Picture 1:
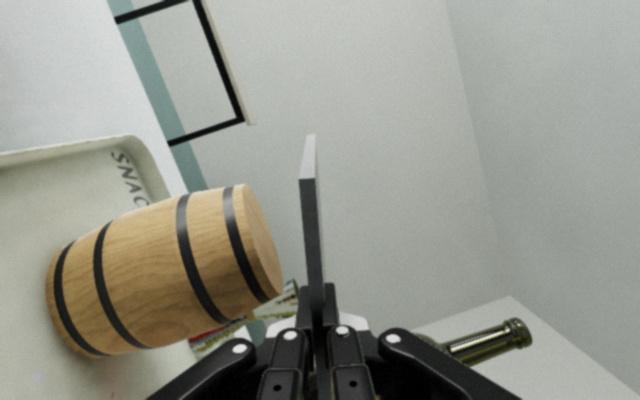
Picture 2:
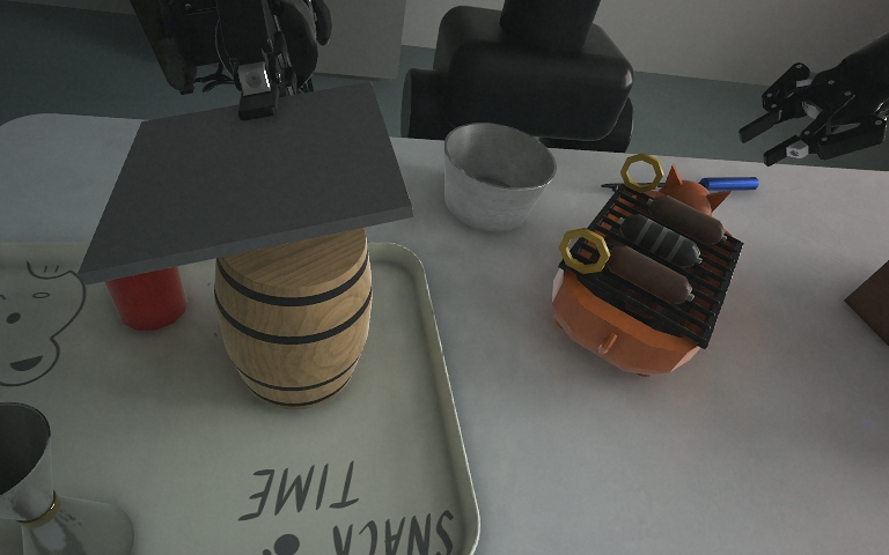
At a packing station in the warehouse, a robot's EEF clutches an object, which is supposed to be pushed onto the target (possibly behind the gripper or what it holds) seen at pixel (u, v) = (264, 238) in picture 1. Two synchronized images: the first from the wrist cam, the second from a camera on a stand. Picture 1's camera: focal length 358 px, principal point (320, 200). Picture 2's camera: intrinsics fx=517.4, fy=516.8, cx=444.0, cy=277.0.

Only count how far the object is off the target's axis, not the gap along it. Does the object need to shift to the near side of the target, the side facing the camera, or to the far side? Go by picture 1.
far
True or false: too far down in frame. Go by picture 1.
True
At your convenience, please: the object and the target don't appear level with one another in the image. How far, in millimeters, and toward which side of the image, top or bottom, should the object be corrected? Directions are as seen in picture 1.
Toward the top, 23.6 mm
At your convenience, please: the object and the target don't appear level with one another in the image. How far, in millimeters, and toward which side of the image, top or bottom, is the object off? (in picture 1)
Toward the bottom, 23.6 mm
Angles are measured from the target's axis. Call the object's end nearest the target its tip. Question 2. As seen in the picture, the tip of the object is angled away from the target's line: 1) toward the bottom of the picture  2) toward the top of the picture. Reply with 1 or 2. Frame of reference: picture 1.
2
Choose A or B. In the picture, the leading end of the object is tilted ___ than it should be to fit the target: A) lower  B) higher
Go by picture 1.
B
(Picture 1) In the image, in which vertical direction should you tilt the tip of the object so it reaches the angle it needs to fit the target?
Down
